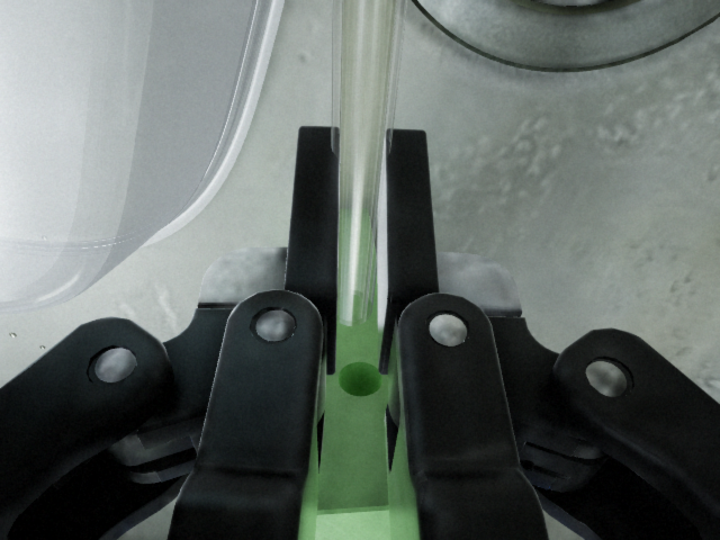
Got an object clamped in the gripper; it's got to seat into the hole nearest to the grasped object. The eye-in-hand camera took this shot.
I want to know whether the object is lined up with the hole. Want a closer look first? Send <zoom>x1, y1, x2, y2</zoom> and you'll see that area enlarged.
<zoom>210, 170, 490, 450</zoom>
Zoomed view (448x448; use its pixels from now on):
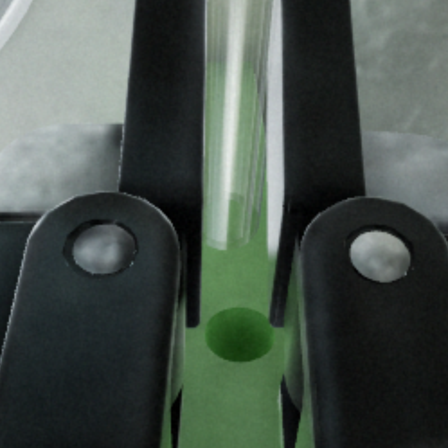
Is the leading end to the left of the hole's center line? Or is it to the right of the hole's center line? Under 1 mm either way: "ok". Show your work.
Leading end at (225, 220), hole at (239, 334)
Gap along the axis ≈ 15.2 mm
Pushed straight in, it lands at (222, 292)
Its miss has a component of 19.0 px to the left
Scale that way ≈ 6.62 px/mm
Offset = 19.0 / 6.62 = 2.9 mm
=> left
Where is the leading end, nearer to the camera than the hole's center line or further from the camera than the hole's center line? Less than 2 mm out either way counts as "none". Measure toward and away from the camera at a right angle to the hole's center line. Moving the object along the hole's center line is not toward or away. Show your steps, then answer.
Leading end at (225, 220), hole at (239, 334)
Gap along the axis ≈ 15.2 mm
Pushed straight in, it lands at (222, 292)
Its miss has a component of 41.0 px further from the camera
Scale that way ≈ 5.04 px/mm
Offset = 41.0 / 5.04 = 8.1 mm
=> further
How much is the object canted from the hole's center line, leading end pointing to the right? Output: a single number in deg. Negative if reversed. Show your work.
Leading end at (225, 220)
30 mm back along its center line: (233, 92)
If it were straight, that would be at (231, 47)
The difference has a component of 3.8 px to the right
At about 8.15 px/mm, that's 3.8 / 8.15 = 0.5 mm
Its tail end leans asin(0.5 / 30) = 1° that way, so its leading end points to the left
=> -1
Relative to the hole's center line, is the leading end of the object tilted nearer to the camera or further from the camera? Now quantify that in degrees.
15° further
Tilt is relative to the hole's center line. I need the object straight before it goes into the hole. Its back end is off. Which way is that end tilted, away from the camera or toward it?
Toward the camera.
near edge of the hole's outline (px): (238, 362)
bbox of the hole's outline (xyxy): [204, 307, 275, 362]
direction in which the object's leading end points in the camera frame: [-0.04, 0.56, 0.83]
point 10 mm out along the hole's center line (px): (242, 288)
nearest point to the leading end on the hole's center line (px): (243, 262)
